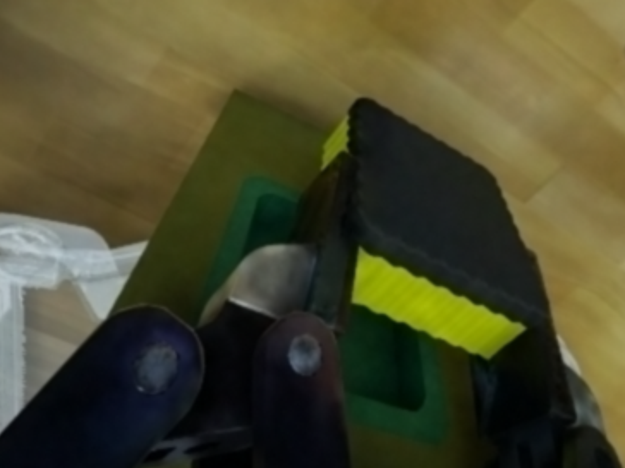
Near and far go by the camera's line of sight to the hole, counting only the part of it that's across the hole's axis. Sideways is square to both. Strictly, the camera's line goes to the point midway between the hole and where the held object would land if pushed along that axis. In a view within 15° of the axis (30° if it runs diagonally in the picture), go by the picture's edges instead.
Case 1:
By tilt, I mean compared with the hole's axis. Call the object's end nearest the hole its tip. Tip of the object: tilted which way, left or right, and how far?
5° to the left
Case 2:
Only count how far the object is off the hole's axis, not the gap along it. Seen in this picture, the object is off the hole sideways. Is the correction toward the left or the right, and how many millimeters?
Toward the left, 6 mm
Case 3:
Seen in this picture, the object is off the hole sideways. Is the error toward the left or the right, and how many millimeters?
Toward the right, 6 mm
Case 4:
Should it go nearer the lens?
Yes
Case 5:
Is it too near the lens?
No
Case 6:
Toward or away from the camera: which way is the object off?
Away from the camera
